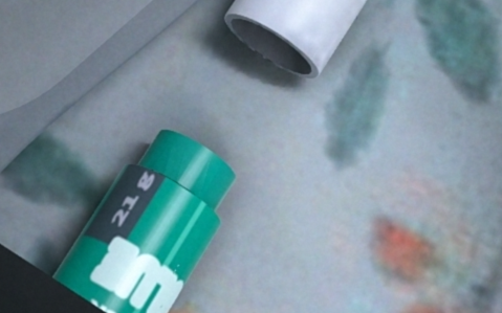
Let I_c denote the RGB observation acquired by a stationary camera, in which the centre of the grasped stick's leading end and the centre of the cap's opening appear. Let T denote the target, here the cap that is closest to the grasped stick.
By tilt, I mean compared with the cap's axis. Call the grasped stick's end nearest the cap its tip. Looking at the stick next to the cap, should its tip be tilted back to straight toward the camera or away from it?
Its tip should be tilted back toward the camera.

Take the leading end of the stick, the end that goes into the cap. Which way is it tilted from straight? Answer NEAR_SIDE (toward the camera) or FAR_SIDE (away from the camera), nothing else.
FAR_SIDE

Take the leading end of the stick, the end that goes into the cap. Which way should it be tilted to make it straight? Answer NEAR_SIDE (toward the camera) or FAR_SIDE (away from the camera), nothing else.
NEAR_SIDE

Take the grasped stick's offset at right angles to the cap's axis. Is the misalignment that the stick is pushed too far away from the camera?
Yes

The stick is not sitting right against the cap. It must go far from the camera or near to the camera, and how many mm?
Near to the camera, by 3.1 mm.
